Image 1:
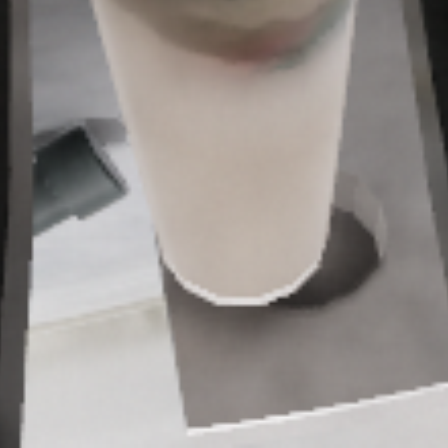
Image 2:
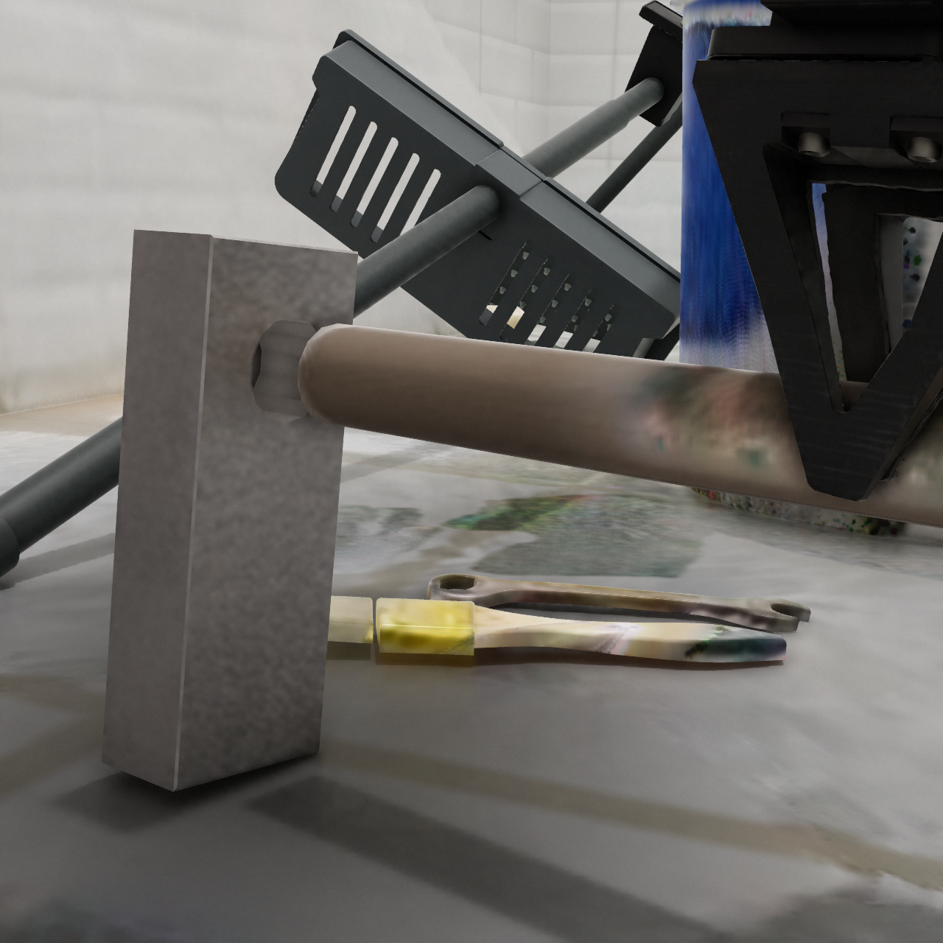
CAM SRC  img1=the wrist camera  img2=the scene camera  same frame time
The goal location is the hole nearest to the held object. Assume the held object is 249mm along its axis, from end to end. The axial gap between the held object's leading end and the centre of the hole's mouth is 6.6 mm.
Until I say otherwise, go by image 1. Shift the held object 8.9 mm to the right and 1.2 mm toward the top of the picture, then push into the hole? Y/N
Yes. It's already straight, so go ahead.
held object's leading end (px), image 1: x=243, y=233
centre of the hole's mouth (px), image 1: x=300, y=234
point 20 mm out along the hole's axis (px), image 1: x=300, y=202
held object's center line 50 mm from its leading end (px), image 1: x=224, y=139
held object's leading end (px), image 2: x=332, y=373
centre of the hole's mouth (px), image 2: x=289, y=370
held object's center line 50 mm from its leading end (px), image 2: x=487, y=395
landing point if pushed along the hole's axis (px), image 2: x=313, y=371
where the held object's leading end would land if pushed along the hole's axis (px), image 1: x=244, y=243

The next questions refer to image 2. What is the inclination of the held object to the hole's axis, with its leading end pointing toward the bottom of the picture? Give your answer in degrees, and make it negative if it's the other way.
0.1
